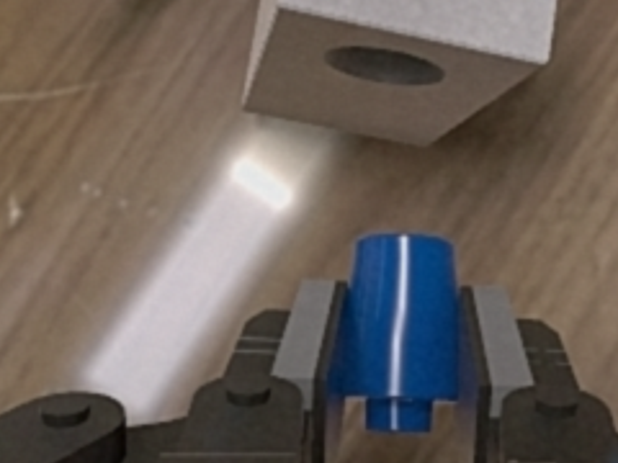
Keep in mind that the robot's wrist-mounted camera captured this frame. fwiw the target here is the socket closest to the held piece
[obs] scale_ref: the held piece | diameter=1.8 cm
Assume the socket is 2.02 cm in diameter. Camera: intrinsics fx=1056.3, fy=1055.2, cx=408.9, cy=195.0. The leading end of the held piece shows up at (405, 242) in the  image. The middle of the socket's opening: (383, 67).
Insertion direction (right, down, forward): [0.15, -0.98, 0.16]
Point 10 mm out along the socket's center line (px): (374, 126)
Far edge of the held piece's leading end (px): (403, 251)
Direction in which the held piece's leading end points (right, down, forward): [0.04, -0.97, 0.22]
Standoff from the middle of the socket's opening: 0.0285 m
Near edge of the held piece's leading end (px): (407, 233)
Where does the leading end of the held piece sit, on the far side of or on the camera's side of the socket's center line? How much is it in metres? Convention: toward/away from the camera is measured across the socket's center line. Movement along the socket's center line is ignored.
Camera's side, 0.0058 m
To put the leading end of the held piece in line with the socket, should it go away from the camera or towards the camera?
Away
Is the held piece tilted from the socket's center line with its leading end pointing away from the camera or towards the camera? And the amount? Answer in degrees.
Away, 4.0°
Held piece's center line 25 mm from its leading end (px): (399, 409)
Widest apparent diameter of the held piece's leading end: 101 px
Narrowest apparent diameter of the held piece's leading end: 18 px
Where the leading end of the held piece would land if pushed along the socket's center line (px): (432, 64)
